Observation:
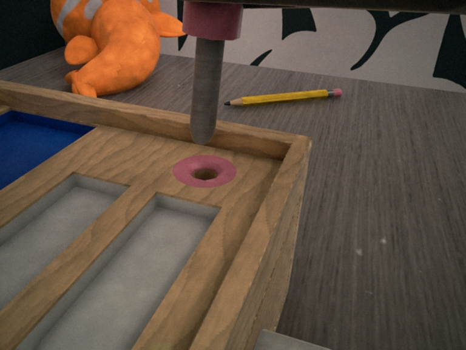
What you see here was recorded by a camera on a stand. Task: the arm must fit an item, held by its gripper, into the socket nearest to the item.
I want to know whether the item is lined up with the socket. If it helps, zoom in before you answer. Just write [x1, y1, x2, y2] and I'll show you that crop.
[100, 40, 280, 220]
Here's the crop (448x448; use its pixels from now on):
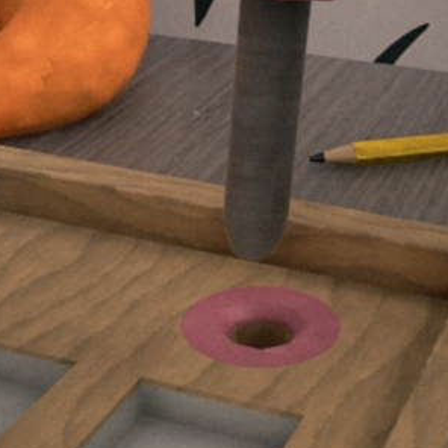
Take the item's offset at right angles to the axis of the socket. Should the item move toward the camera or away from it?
away
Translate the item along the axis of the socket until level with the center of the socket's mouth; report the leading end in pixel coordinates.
(251, 352)
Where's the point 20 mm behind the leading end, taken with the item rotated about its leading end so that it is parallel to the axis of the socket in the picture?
(253, 97)
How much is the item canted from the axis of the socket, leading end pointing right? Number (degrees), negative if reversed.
-4
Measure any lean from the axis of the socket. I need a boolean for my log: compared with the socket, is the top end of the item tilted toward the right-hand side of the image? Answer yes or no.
yes
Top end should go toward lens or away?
toward
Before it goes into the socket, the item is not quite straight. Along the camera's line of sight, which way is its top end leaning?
Away from the camera
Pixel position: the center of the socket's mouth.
(261, 324)
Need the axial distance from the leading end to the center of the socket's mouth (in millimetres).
15
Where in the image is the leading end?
(252, 252)
